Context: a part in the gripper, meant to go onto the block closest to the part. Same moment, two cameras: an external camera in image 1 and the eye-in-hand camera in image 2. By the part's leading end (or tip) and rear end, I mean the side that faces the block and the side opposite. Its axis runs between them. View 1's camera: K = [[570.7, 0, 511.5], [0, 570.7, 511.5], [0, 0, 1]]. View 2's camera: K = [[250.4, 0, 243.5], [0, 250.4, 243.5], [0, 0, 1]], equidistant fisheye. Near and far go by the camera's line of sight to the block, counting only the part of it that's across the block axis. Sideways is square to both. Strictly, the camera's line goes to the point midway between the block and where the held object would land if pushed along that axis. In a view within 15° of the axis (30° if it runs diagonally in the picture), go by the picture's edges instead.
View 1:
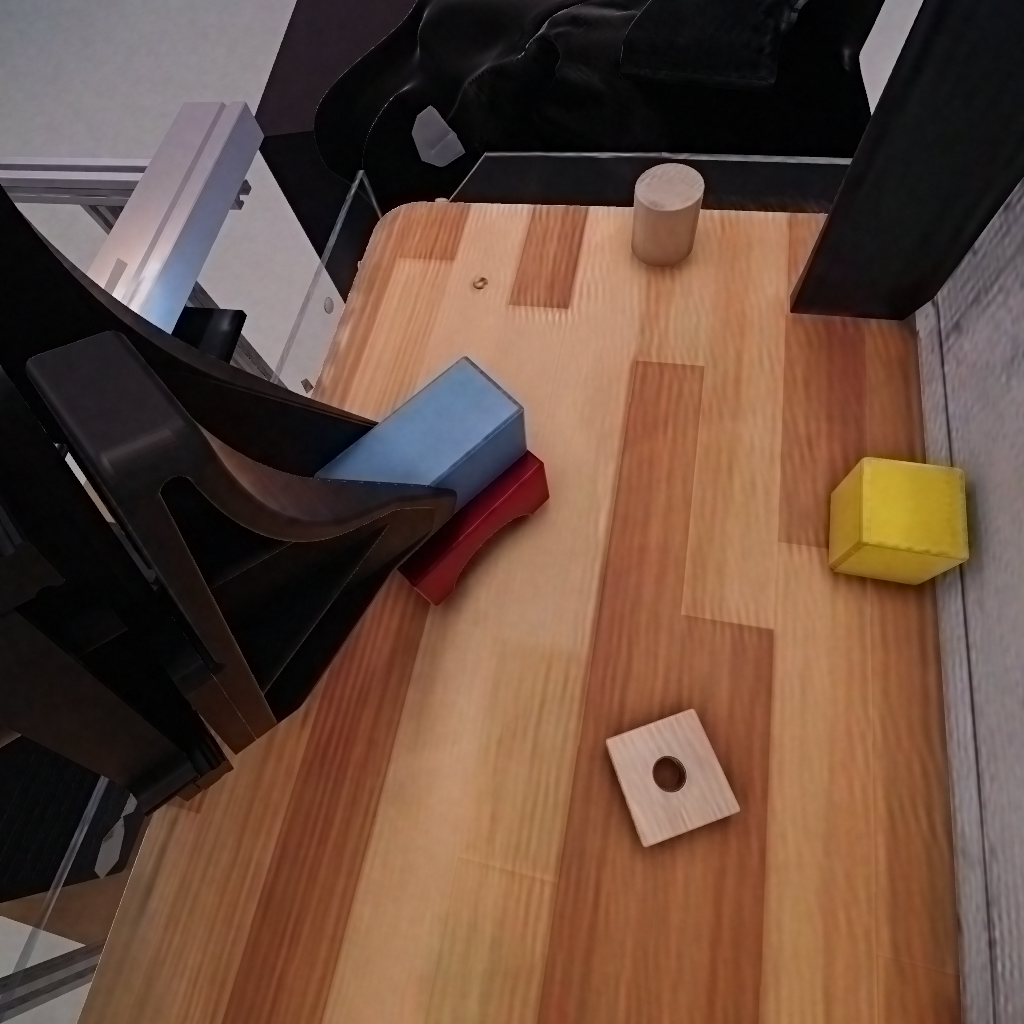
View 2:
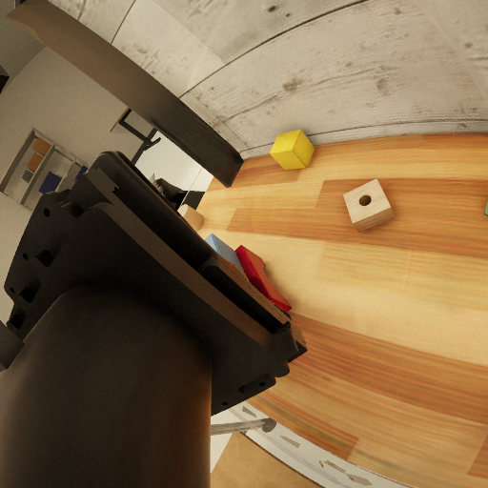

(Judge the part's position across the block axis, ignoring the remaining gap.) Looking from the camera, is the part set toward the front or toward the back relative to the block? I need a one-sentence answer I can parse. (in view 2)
It is set toward the back.
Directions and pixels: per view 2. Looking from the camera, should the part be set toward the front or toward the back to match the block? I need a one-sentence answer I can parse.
It should be set toward the front.
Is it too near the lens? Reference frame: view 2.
No
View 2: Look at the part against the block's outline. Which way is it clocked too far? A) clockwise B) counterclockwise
A
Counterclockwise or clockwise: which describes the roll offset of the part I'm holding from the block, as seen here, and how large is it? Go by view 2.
Clockwise, 2°.
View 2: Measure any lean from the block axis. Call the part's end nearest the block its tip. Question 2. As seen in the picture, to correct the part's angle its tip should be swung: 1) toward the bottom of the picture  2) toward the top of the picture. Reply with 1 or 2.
2
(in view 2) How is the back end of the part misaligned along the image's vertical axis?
Tilted up
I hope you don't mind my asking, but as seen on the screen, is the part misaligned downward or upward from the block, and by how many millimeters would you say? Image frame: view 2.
Downward, 6 mm
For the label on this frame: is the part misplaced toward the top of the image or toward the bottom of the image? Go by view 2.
Bottom
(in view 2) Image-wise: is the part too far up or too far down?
Too far down
